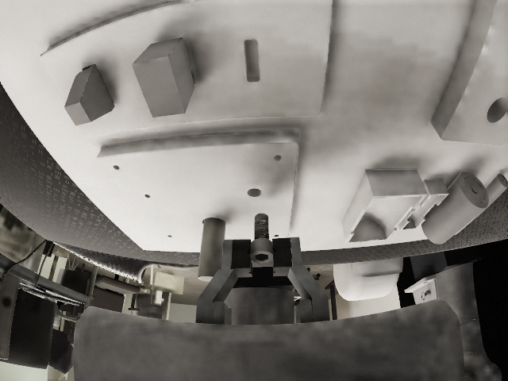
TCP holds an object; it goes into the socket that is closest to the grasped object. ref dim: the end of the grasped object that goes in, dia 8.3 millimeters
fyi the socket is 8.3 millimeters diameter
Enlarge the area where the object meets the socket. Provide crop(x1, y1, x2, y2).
crop(200, 160, 300, 260)
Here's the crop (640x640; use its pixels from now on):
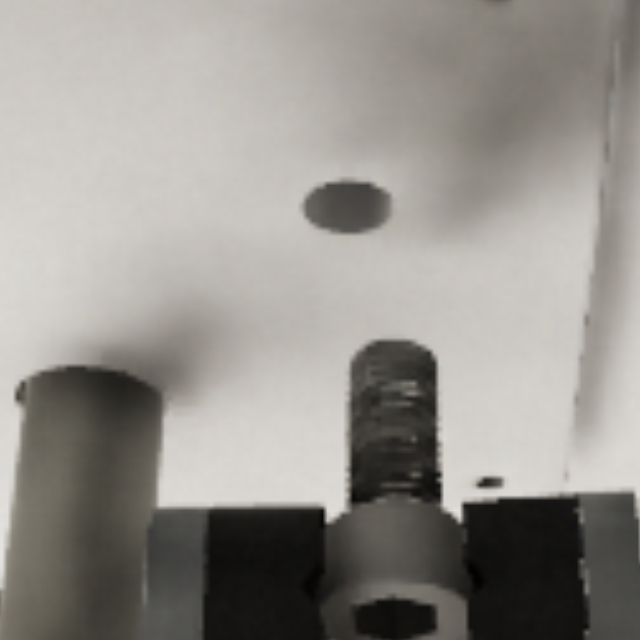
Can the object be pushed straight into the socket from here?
Not yet. Tilt the object's back end 12° further from the camera, pivoting on its leading end. Shift the object 4.1 mm to the left and 10.8 mm nearer to the camera. Then slide it straight in.
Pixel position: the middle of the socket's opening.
[348, 208]
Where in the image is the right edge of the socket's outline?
[395, 208]
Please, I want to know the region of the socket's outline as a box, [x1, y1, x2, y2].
[302, 181, 394, 234]
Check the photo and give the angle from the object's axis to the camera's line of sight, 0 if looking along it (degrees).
49
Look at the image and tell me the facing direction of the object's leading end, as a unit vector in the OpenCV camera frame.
[0.01, -0.67, 0.74]
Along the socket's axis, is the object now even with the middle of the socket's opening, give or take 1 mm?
No
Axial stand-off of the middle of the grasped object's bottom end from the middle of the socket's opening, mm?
10.2 mm
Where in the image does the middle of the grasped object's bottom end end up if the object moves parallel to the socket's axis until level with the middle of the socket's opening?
[392, 272]
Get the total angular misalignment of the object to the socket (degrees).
12
